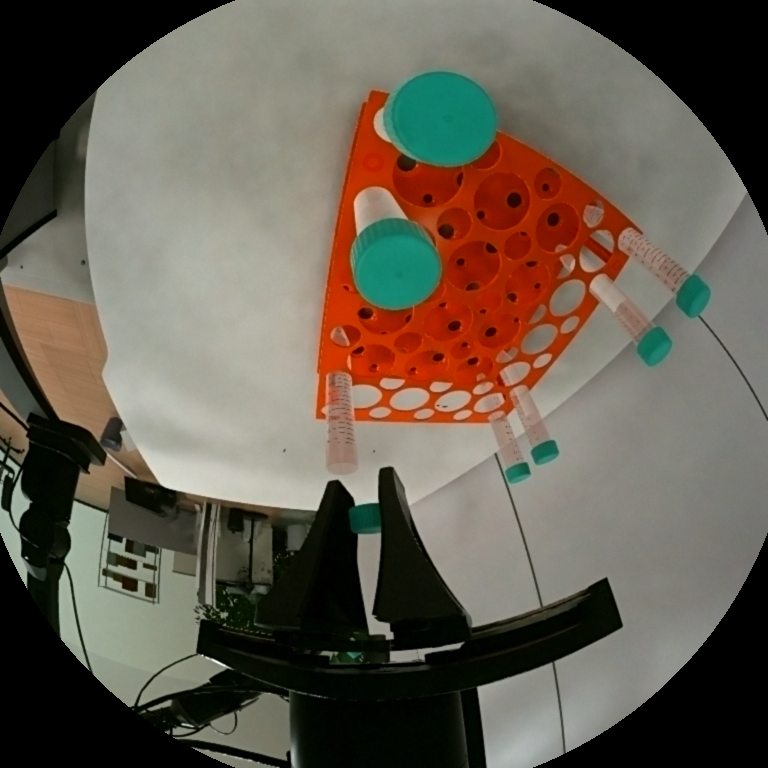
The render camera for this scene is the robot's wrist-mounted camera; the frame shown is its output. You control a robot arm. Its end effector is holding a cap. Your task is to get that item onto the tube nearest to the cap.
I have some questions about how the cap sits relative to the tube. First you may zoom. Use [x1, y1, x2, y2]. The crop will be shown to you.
[310, 430, 450, 570]
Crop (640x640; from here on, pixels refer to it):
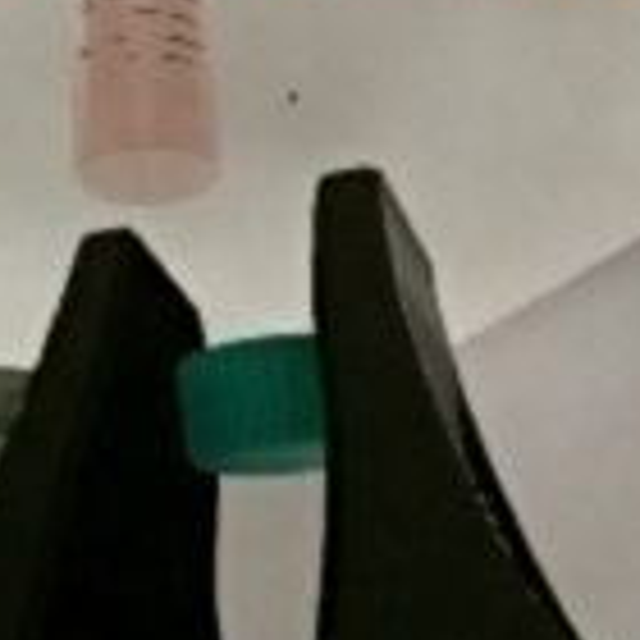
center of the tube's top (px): (149, 180)
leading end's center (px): (278, 361)
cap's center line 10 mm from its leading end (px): (288, 453)
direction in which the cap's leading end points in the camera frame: [-0.12, -0.76, 0.64]
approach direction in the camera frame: [-0.11, -0.77, 0.63]
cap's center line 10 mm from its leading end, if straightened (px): (288, 454)
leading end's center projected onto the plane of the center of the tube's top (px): (258, 160)
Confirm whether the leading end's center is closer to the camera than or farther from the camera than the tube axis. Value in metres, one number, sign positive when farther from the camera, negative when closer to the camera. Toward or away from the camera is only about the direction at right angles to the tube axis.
-0.004
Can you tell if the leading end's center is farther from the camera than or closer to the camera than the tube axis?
closer
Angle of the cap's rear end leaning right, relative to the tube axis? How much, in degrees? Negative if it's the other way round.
0
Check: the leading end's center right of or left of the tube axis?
right
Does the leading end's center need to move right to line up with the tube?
no
